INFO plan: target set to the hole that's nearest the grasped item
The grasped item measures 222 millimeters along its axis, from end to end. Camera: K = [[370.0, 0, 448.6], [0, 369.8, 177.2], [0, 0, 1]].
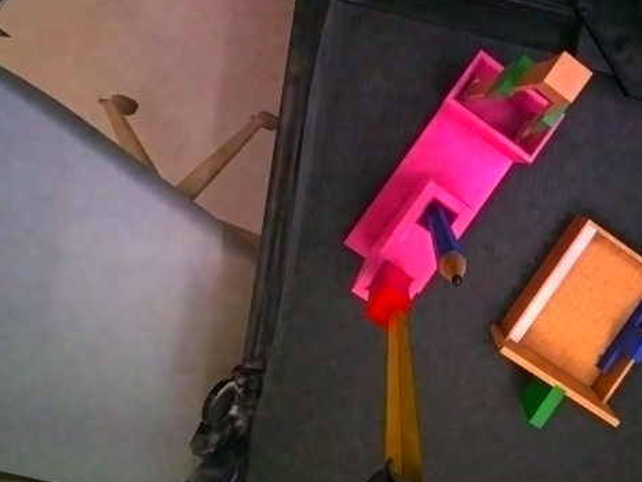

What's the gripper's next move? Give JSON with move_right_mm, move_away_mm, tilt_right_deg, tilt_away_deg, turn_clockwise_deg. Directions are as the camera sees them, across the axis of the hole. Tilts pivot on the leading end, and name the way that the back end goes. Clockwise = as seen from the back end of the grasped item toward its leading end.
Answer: {"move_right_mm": 1.3, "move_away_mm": 6.2, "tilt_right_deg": -3, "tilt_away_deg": 5, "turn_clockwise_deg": -1}

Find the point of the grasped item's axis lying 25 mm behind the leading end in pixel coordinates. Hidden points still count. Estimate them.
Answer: [388, 287]

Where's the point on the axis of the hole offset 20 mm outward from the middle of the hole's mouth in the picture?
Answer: [387, 295]

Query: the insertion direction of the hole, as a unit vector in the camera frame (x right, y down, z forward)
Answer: [-0.09, -0.07, 0.99]

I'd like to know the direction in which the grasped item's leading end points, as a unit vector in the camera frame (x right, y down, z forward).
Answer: [-0.15, 0.02, 0.99]

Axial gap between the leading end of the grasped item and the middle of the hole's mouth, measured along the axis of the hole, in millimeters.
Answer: 4.5 mm

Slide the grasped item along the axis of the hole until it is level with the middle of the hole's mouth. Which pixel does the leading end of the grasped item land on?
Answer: [389, 273]

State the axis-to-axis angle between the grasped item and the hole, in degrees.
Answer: 6.0
